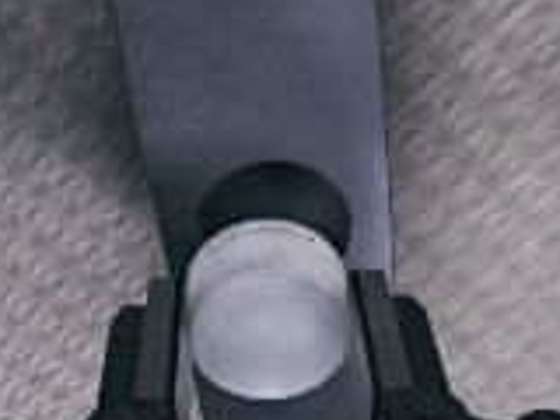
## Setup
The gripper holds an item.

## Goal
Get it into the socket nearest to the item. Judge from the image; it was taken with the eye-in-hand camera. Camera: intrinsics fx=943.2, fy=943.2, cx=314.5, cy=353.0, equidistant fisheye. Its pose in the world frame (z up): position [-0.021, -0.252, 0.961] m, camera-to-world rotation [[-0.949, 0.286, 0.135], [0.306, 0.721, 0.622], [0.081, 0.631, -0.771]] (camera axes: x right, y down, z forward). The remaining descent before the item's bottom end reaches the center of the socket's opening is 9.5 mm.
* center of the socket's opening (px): (273, 231)
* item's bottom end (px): (266, 285)
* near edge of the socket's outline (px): (268, 160)
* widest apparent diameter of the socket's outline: 158 px
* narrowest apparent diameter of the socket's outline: 134 px
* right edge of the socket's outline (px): (352, 225)
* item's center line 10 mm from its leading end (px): (267, 315)
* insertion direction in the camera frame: [-0.08, -0.63, 0.77]
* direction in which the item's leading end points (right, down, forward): [-0.07, -0.63, 0.77]
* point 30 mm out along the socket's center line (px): (280, 318)
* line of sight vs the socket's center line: 32°
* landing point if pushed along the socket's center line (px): (264, 260)
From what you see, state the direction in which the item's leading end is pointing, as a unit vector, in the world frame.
[-0.01, 0.00, -1.00]
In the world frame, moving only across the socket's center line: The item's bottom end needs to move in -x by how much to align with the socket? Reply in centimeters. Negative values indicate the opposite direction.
0.41
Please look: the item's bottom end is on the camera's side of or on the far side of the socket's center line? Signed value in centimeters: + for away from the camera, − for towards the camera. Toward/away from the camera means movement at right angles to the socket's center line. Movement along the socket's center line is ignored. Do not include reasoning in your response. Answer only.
0.70
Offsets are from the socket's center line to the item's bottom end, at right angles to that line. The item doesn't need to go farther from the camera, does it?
No, it doesn't.
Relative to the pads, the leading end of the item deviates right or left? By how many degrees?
0°
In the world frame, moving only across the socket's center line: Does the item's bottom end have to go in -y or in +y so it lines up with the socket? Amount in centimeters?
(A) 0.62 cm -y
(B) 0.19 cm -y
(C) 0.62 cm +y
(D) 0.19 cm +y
A
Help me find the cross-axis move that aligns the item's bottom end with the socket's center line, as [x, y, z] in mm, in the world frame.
[-4.1, -6.2, 0.0]
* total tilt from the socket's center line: 1°
